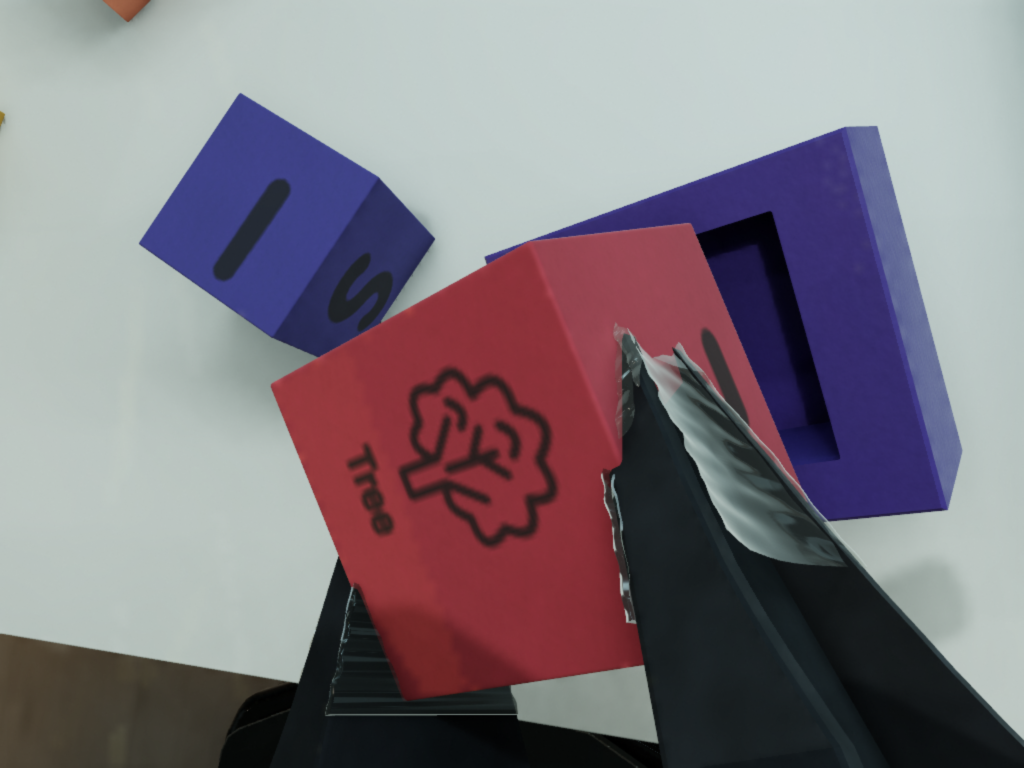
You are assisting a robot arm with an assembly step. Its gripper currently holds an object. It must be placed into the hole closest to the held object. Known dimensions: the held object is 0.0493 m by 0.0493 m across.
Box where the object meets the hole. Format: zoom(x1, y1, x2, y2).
zoom(424, 60, 1024, 660)
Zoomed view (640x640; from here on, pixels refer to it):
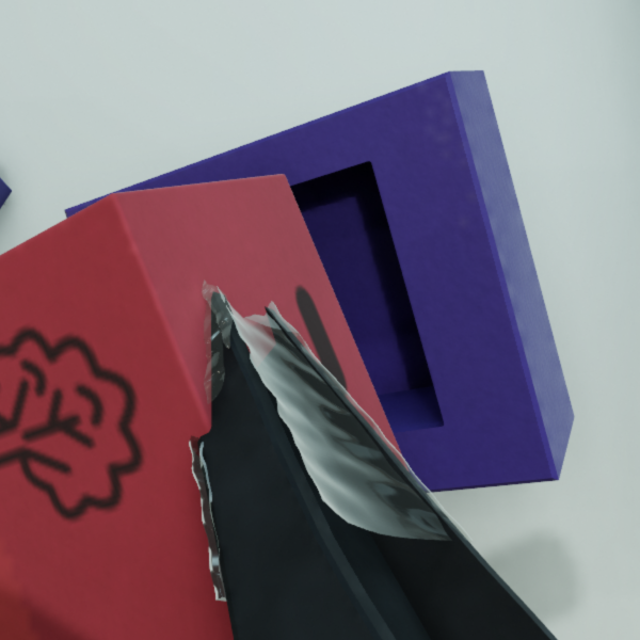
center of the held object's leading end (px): (211,376)
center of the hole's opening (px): (280,324)
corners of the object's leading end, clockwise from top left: (46,291), (285,172), (413,480), (149,545)
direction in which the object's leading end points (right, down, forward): [0.54, -0.20, 0.82]
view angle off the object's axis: 29°
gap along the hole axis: 33.9 mm
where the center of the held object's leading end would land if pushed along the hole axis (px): (283,326)
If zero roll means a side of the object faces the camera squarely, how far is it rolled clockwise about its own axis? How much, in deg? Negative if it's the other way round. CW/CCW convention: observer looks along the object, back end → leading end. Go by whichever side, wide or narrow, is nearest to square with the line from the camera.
7
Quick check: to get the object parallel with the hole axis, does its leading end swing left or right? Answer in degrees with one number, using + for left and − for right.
1
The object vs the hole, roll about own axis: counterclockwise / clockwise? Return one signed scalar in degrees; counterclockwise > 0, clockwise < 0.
8
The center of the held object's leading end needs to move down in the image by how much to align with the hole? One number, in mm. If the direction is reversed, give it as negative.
-0.5
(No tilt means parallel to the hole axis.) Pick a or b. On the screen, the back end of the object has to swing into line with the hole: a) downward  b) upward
a
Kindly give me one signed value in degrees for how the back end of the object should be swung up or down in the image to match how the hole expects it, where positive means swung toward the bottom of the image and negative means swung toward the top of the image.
+3°
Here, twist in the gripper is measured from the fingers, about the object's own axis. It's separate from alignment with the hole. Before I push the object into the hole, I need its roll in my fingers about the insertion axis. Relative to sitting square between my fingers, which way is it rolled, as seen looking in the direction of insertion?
Clockwise
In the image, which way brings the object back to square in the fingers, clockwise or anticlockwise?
anticlockwise
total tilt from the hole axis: 3°
